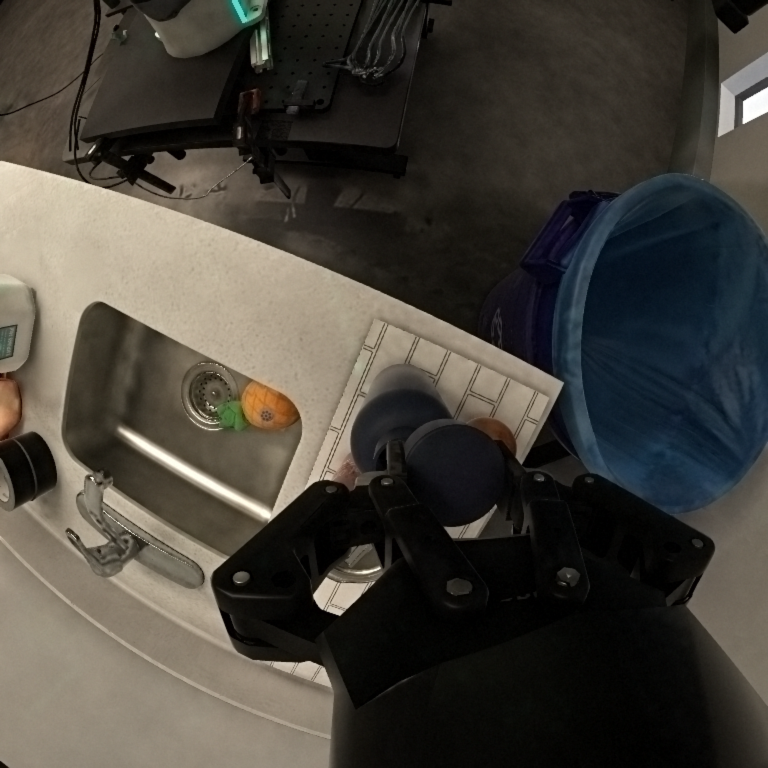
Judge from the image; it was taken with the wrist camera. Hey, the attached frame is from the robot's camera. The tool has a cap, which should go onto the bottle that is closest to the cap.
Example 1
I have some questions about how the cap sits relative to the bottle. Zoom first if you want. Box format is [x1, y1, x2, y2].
[310, 320, 550, 560]
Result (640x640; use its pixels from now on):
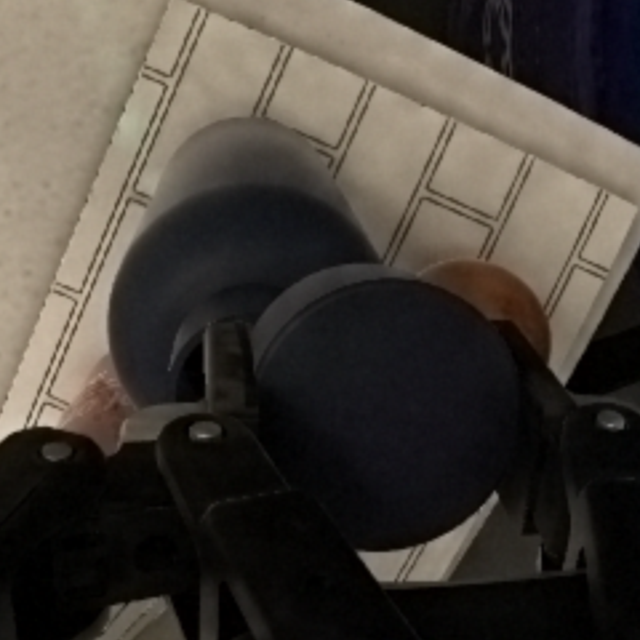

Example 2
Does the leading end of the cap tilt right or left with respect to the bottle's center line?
Left

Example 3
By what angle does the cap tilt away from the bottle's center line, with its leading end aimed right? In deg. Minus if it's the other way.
-4

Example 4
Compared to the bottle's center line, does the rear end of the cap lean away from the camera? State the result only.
No

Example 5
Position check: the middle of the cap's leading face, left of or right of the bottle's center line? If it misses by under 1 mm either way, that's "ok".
Right

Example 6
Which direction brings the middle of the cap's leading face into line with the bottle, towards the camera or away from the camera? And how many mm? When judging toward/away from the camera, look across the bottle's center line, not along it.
Away, 10.1 mm
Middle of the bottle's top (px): (254, 397)
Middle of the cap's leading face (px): (359, 383)
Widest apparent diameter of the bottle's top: 178 px
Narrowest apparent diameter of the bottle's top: 164 px
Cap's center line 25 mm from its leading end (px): (384, 416)
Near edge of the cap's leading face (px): (338, 264)
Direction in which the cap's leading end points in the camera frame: [0.01, 0.01, 1.00]
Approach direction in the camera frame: [0.04, -0.16, 0.99]
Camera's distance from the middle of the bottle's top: 20.6 cm
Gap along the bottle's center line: 27.4 mm
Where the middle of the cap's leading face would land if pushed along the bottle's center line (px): (343, 334)
